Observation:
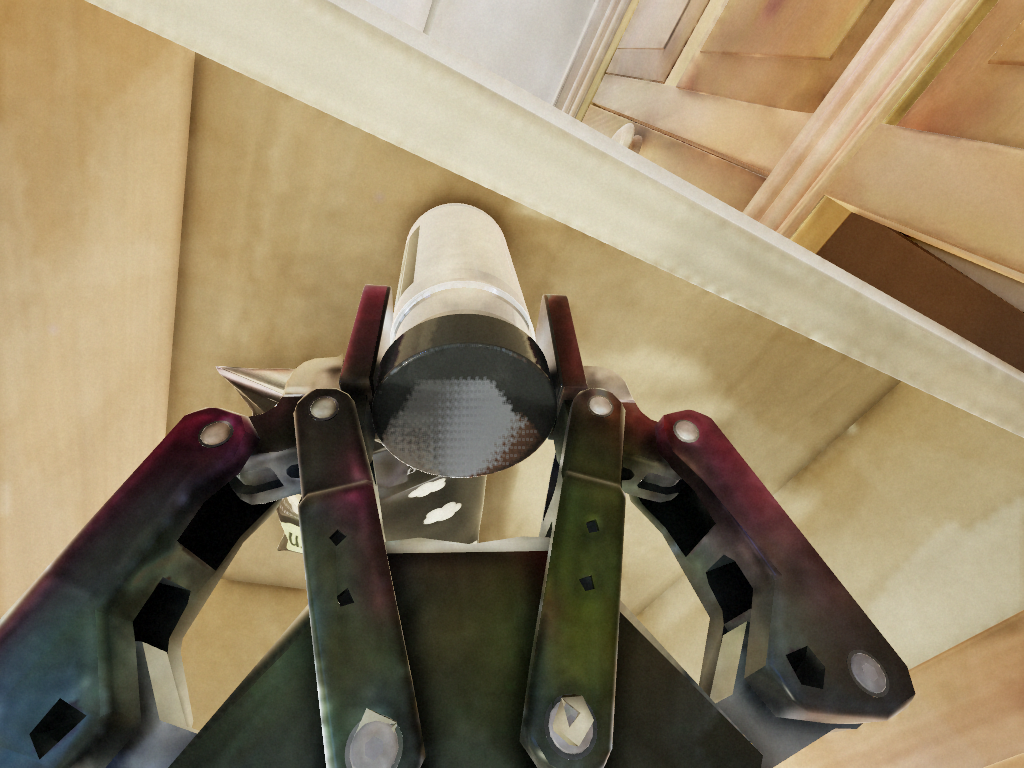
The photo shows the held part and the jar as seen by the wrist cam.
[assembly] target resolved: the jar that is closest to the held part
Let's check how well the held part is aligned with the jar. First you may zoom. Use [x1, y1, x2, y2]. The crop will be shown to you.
[360, 230, 610, 480]
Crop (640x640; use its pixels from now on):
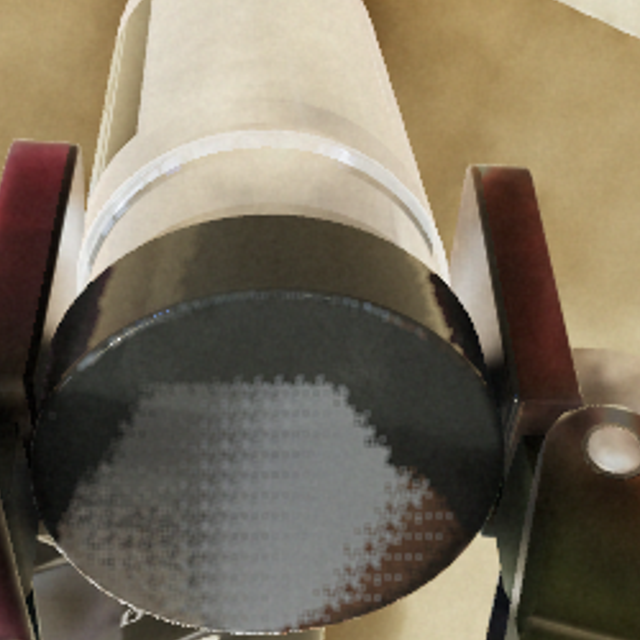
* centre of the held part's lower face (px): [269, 401]
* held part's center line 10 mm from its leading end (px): [272, 468]
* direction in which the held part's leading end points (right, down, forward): [-0.11, -0.64, 0.76]
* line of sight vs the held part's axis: 40 degrees
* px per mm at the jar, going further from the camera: 7.8
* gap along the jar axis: 5.2 mm
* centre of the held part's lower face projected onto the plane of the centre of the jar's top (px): [267, 371]
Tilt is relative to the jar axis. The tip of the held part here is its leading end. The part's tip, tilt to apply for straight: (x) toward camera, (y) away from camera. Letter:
y
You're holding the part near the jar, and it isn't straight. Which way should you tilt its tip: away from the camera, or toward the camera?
away
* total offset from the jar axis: 0.3 mm
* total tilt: 4 degrees
